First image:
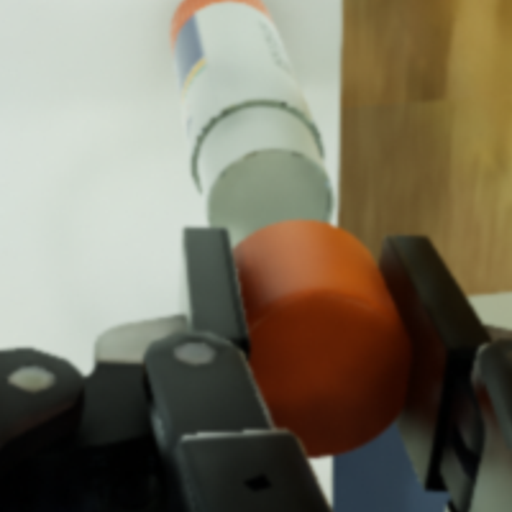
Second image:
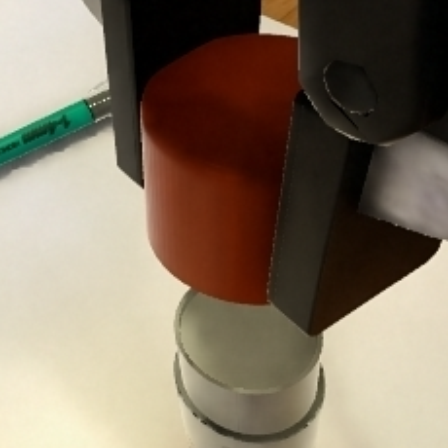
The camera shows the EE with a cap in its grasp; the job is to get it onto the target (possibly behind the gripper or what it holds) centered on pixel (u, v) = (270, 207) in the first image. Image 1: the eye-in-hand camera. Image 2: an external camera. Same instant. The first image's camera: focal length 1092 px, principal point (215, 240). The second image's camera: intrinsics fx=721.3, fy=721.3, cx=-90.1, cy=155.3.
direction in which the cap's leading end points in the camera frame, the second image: [0.26, 0.70, 0.66]
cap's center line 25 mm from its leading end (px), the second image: (254, 97)
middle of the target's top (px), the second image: (245, 328)

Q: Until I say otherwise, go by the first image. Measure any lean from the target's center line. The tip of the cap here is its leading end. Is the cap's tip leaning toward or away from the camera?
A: It's leaning away from the camera.

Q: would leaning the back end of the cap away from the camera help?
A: yes
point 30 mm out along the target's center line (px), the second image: (243, 236)
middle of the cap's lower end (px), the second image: (244, 226)
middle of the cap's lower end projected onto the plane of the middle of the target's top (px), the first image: (270, 204)
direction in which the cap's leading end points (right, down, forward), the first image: [-0.06, -0.40, 0.92]

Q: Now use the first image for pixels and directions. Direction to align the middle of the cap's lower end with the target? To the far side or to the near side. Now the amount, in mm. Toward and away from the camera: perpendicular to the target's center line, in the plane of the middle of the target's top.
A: far side, 0.5 mm
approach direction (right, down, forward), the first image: [-0.09, -0.50, 0.86]
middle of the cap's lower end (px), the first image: (296, 298)
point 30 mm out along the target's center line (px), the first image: (295, 294)
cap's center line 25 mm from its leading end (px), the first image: (319, 378)
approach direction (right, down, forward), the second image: [0.34, 0.62, 0.71]
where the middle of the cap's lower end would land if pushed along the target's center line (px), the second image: (246, 326)
